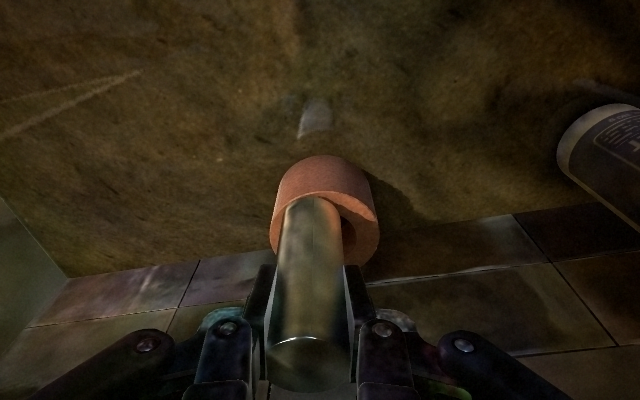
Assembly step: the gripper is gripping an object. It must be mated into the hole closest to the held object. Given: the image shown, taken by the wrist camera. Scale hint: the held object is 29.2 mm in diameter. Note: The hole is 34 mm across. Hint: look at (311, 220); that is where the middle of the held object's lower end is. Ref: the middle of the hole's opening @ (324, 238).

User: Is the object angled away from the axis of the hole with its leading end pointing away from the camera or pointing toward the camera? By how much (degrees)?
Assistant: 0.5 deg away

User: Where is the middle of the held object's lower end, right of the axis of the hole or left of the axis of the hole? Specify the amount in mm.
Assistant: 7 mm left

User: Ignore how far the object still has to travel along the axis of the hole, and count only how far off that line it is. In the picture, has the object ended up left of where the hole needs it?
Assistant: Yes

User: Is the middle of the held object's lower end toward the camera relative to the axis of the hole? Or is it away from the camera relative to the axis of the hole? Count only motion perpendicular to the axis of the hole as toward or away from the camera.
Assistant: Toward

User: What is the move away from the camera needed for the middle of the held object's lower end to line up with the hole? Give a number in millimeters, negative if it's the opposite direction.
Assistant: 13

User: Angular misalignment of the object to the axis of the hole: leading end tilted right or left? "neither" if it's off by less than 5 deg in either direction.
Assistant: neither

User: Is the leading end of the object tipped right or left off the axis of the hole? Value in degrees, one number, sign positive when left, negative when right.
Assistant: 0.4
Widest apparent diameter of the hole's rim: 64 px
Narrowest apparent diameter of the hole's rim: 50 px
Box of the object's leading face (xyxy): [282, 196, 340, 243]
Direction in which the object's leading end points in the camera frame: [0.00, -0.53, 0.85]
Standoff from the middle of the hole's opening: 2 mm
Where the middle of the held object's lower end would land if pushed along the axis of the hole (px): (311, 218)
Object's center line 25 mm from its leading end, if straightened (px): (309, 254)
